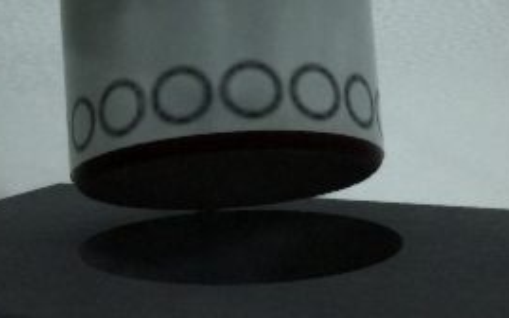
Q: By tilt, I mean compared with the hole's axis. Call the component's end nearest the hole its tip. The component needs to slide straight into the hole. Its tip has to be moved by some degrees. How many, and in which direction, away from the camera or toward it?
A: 21 degrees, away from the camera.
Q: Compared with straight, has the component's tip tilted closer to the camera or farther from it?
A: Closer to the camera.
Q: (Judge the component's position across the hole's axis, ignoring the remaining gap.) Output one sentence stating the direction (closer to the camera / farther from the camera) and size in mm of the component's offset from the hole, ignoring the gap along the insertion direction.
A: The component is 2.3 mm farther from the camera.
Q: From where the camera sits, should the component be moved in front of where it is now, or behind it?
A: in front
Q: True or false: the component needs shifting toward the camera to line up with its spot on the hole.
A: True
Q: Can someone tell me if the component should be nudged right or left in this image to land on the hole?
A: It should be nudged right.
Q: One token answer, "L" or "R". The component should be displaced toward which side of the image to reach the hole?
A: R
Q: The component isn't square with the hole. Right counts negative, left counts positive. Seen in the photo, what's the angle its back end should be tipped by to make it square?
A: -2°
